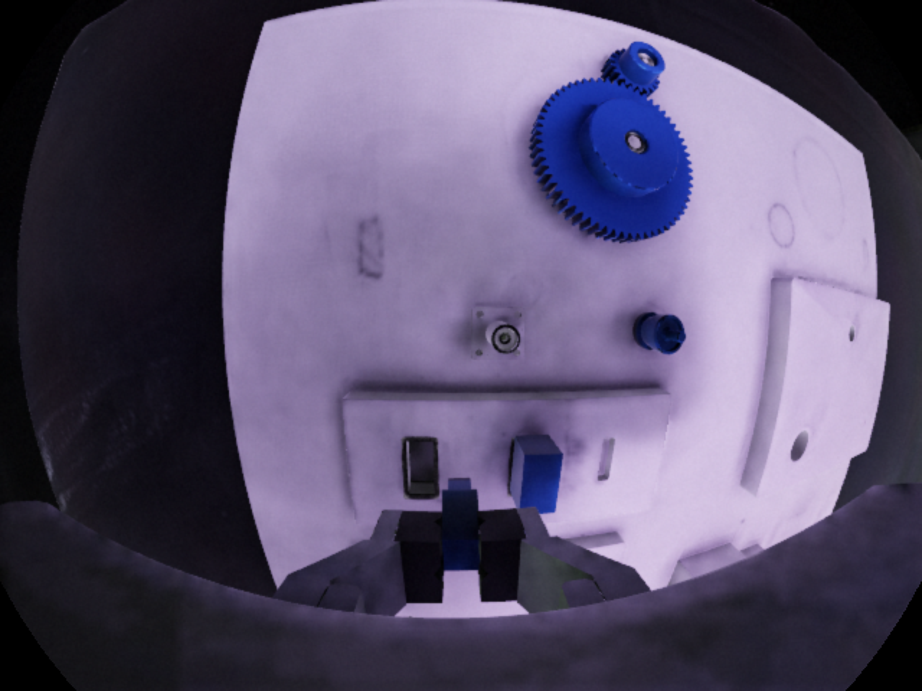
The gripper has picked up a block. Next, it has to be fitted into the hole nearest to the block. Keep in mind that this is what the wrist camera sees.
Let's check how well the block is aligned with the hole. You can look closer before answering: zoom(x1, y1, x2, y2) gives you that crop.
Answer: zoom(370, 420, 560, 610)
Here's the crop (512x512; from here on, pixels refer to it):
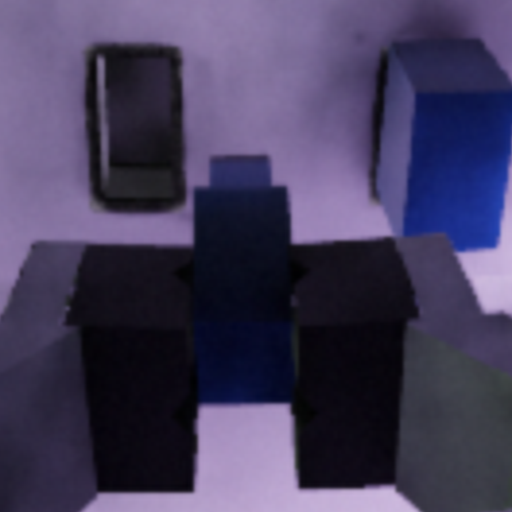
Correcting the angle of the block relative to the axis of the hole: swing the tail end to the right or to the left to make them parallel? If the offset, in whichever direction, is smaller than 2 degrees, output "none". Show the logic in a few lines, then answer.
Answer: Leading end at (243, 226)
20 mm back along its center line: (246, 329)
If it were straight, that would be at (251, 340)
The difference has a component of 5.8 px to the left
At about 10.93 px/mm, that's 5.8 / 10.93 = 0.5 mm
Its tail end leans asin(0.5 / 20) = 1° that way, so its leading end points to the right
Answer: none
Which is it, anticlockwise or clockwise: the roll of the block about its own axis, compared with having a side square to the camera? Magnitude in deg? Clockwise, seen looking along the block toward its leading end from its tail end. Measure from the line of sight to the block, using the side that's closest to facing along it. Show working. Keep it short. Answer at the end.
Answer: Across its leading end, its midline runs from (213, 227) to (272, 225)
Square to the camera, that would run from (213, 227) to (272, 225)
So it's rolled about 0°
Answer: 0 degrees
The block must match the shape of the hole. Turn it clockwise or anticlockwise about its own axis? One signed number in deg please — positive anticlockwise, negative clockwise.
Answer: -3
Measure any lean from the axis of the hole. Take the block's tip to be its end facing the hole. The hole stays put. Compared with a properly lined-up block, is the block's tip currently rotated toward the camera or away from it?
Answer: The tip is rotated 4° away from the camera.
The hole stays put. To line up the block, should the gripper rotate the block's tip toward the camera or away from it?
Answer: Rotate the tip 4° toward the camera.
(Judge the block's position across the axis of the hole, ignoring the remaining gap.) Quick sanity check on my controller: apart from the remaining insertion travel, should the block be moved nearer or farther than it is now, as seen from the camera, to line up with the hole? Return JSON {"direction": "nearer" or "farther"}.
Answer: {"direction": "nearer"}
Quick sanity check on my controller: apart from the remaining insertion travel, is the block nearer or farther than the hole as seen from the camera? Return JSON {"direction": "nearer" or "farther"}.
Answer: {"direction": "farther"}
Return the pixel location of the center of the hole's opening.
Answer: (135, 131)
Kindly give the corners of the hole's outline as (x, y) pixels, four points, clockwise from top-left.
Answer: (95, 55), (170, 56), (172, 202), (102, 200)
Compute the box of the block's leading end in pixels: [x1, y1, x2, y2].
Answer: [209, 153, 274, 293]
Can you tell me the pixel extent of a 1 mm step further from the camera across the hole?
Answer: 7.0
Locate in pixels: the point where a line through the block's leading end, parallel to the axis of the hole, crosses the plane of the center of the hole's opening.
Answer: (237, 155)
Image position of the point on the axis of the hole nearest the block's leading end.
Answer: (125, 200)
